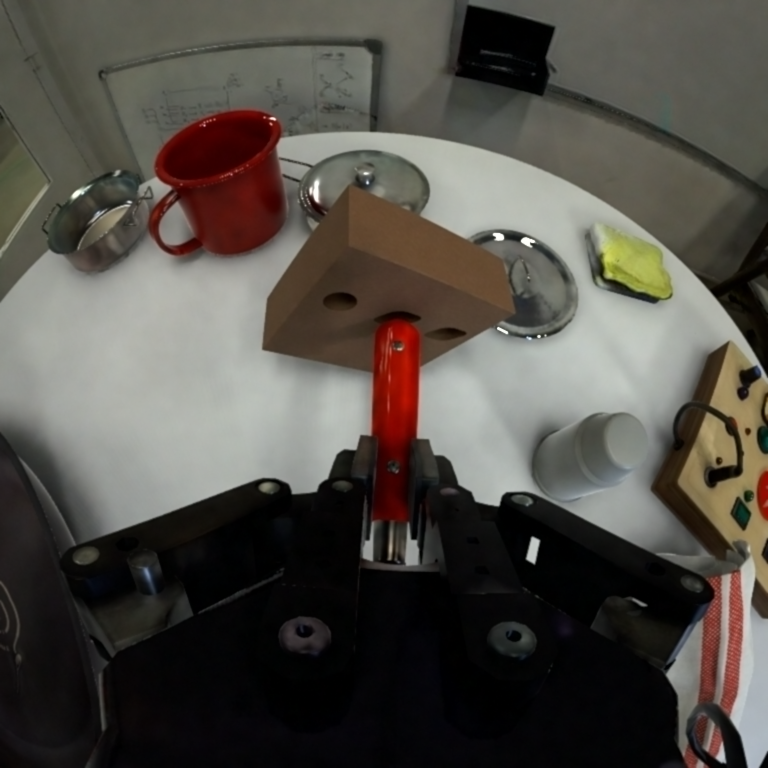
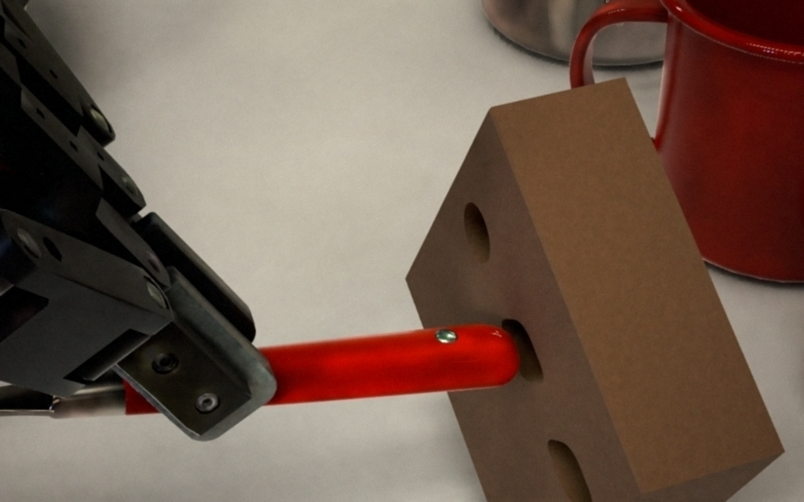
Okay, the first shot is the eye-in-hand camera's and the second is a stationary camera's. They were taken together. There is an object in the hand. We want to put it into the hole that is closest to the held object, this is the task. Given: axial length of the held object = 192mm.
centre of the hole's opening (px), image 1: (397,319)
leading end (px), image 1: (398,321)
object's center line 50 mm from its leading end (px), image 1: (394,427)
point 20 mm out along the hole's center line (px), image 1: (400,359)
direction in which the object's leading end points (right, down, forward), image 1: [0.05, -0.89, 0.45]
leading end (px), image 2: (516,351)
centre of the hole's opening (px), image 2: (522,350)
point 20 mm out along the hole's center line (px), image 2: (437,373)
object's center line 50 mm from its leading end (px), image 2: (293,377)
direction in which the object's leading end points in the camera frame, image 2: [0.95, -0.09, 0.28]
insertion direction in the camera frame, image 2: [0.93, -0.23, 0.30]
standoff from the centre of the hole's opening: 1.4 mm
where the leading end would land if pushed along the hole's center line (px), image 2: (522,350)
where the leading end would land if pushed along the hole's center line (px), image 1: (398,318)
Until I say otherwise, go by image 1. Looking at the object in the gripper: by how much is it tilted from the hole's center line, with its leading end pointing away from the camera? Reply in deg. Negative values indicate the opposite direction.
6
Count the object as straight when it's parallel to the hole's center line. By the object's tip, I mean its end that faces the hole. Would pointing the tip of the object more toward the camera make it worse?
No
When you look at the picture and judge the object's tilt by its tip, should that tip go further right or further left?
The tip should go further left.
